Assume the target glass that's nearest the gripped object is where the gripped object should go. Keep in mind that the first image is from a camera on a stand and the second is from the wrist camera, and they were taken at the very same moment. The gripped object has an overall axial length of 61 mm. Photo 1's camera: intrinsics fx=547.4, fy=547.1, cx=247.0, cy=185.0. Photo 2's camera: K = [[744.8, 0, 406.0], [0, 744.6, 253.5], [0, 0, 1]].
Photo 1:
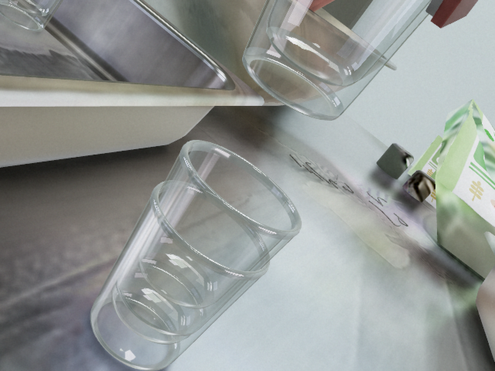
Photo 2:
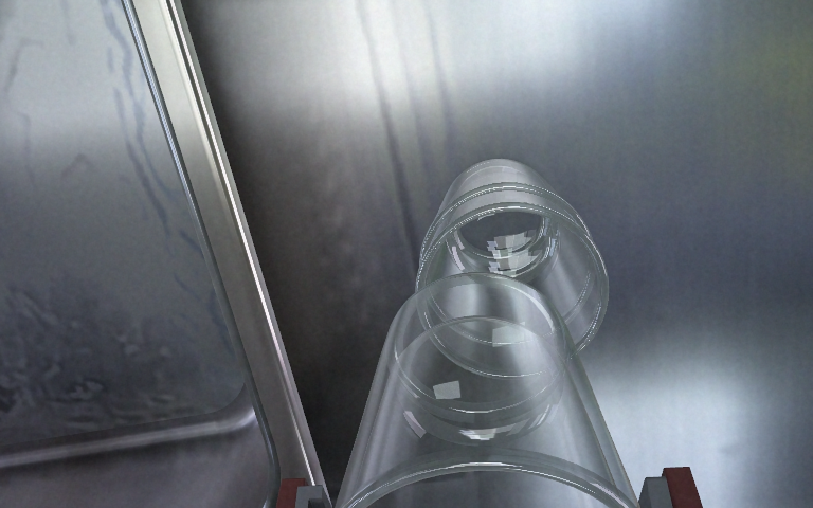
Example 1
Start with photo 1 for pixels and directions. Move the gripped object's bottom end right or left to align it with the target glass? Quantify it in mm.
right, 7.4 mm
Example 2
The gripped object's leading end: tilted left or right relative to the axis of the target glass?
right
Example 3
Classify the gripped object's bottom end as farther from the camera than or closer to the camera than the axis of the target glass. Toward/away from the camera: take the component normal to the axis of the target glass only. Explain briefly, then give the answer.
Photo 1: leading end at (290, 87), target glass at (244, 184)
Photo 2: leading end at (477, 345), target glass at (511, 296)
Let g be the gap along the axis, d the offset away from photo 1's camera, and s the offset to the right in photo 1
s ≈ -7.4 mm
In photo 1 it looks 36.8 mm out along the axis: 0.94 g + 0.33 d + 0.01 s = 36.8
In photo 2 it looks 9.6 mm out along the axis: 0.4 g - 0.89 d - 0.23 s = 9.6
Solving: g = 36.6 mm, d = 7.6 mm
Final answer: farther
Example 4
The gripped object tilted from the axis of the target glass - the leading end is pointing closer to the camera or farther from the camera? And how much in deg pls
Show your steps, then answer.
If it were straight, the gripped object would be seen about 82° from end-on
It's seen about 72° from end-on
Its rear end leans 82 - 72 = 10° closer to the camera, so its leading end points farther from the camera
Final answer: farther, 10°
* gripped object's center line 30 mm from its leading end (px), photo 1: (337, 11)
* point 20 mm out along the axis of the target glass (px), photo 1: (277, 140)
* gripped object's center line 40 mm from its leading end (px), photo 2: (482, 484)
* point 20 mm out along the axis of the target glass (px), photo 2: (516, 329)
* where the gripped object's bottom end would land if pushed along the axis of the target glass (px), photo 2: (474, 283)
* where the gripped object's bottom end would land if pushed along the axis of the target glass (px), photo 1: (232, 166)
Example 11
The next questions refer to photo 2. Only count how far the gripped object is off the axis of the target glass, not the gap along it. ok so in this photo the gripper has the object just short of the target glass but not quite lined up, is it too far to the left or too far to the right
too far to the left
